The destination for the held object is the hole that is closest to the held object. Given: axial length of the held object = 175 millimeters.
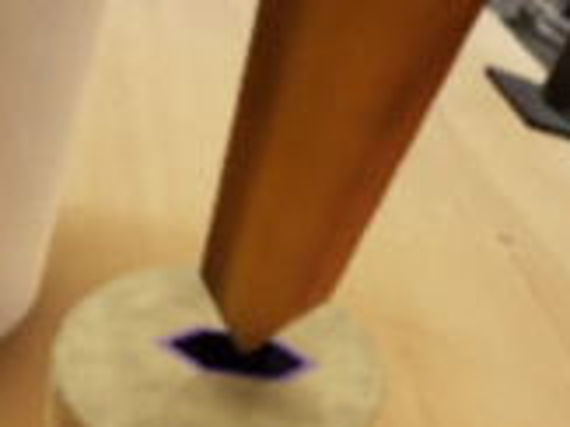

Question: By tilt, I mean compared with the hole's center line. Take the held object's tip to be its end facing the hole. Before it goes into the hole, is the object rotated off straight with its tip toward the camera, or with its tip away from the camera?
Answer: It's rotated with its tip away from the camera.
